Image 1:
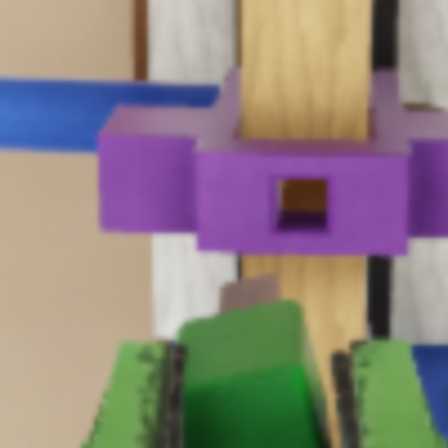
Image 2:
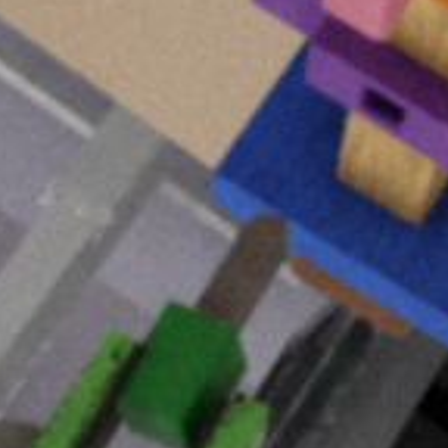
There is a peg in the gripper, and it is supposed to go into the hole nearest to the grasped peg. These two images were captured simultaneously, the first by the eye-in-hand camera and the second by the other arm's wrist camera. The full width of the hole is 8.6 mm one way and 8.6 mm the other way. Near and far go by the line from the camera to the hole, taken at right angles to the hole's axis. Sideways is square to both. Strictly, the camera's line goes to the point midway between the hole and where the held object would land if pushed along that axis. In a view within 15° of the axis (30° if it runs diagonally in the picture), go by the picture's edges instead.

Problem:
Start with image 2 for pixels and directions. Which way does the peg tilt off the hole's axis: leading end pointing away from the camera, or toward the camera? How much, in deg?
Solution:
4 deg away
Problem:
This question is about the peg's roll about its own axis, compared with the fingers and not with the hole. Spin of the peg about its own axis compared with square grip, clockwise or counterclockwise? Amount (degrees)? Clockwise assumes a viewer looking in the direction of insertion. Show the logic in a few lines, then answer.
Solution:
Across its leading end, its midline runs from (264, 215) to (290, 226)
Square in the fingers, that would run from (264, 214) to (290, 228)
So it's rolled about 14° counterclockwise
=> 14 deg counterclockwise
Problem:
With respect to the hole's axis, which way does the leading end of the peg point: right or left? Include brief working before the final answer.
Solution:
Leading end at (277, 221)
50 mm back along its center line: (156, 419)
If it were straight, that would be at (143, 417)
The difference has a component of 11.7 px right
At about 5.35 px/mm, that's 11.7 / 5.35 = 2.2 mm
Its rear end leans asin(2.2 / 50) = 3° that way, so its leading end points left
=> Left
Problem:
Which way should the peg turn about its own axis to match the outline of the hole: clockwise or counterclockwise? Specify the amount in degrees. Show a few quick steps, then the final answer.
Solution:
Across its leading end, its midline runs from (264, 215) to (290, 226)
Matched to the hole, that would run from (264, 214) to (290, 228)
So it's rolled about 14° counterclockwise
=> 14 deg clockwise
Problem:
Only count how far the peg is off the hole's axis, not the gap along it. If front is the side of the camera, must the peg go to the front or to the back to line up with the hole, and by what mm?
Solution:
To the front, 3.9 mm.
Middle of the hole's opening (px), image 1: (301, 205)
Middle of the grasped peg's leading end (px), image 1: (255, 293)
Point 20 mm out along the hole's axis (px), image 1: (296, 245)
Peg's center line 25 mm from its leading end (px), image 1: (252, 355)
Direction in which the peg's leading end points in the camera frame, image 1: [-0.06, -0.04, 1.00]
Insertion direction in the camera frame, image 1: [0.00, -0.10, 1.00]
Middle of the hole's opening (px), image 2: (383, 108)
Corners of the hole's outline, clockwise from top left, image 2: (365, 86), (405, 110), (400, 131), (361, 106)
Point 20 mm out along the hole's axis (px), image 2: (333, 182)
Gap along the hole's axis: 32.4 mm
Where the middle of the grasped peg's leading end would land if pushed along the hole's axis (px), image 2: (359, 101)
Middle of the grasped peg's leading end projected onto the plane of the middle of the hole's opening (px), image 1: (269, 221)
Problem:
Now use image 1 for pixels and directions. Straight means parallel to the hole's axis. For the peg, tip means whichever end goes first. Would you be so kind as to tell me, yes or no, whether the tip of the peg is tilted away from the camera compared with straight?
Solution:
Yes
